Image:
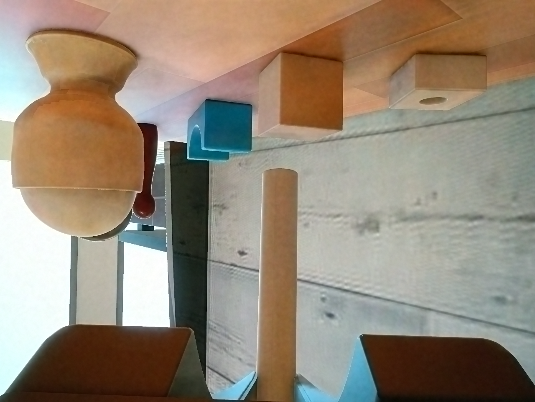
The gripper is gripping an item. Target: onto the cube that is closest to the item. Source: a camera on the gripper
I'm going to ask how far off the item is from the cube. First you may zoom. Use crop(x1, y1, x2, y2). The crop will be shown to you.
crop(160, 70, 420, 330)
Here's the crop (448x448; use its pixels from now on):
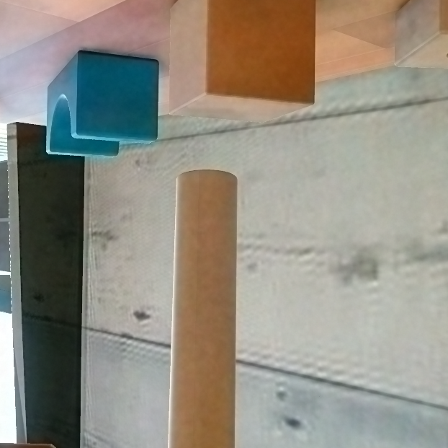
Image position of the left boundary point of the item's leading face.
(176, 177)
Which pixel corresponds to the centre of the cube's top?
(238, 110)
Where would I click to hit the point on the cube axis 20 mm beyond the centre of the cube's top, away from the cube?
(237, 186)
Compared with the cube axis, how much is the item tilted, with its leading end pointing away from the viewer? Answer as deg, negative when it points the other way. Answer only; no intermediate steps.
11
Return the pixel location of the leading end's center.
(206, 177)
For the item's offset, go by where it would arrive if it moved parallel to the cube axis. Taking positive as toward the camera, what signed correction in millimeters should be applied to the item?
-5.0 mm
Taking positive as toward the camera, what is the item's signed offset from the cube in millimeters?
+5.0 mm
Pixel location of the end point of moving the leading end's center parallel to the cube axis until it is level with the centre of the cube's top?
(208, 106)
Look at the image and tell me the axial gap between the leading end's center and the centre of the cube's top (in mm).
18.2
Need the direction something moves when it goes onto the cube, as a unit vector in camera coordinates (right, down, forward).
[0.02, -1.00, 0.02]
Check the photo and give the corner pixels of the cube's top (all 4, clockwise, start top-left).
(167, 115), (206, 94), (316, 104), (263, 123)
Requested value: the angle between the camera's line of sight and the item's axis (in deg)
74
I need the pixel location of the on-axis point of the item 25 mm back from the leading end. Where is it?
(205, 276)
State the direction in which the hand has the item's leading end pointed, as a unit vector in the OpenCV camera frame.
[0.02, -0.98, 0.21]
